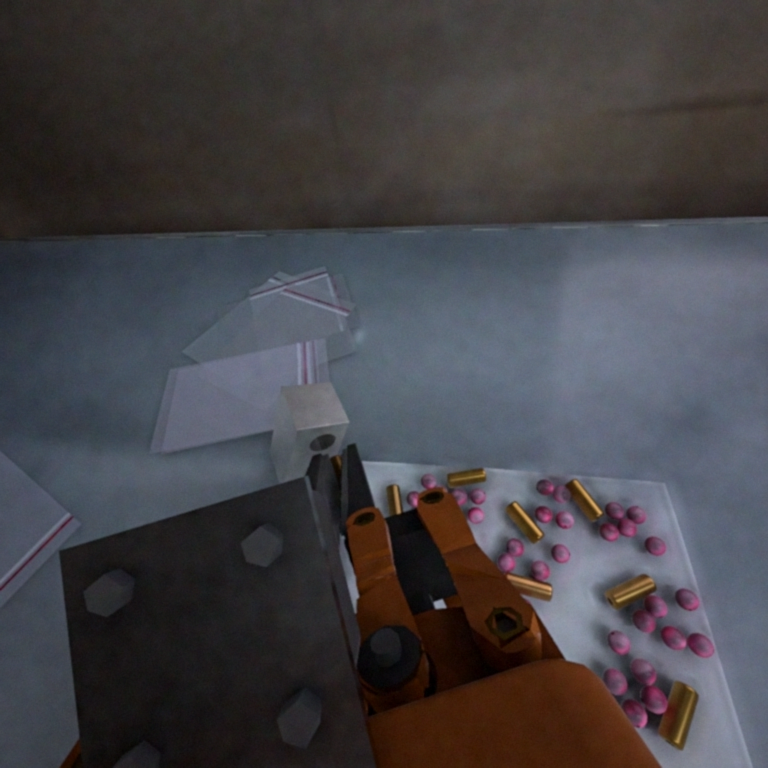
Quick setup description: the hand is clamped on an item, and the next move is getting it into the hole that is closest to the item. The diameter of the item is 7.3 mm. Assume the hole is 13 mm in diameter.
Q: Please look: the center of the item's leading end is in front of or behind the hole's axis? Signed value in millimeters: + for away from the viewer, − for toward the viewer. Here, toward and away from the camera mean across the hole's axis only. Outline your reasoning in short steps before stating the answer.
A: Leading end at [334, 458], hole at [322, 442]
Gap along the axis ≈ 6.0 mm
Pushed straight in, it lands at [330, 448]
Its miss has a component of 8.6 px away from the viewer
Scale that way ≈ 1.08 px/mm
Offset = 8.6 / 1.08 = 8.0 mm
=> 8.0
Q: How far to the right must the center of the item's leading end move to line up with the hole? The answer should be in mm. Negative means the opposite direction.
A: -2.3
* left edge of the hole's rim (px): [309, 448]
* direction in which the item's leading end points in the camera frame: [-0.40, -0.71, 0.58]
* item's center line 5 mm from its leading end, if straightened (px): [337, 467]
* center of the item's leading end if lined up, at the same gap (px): [326, 452]
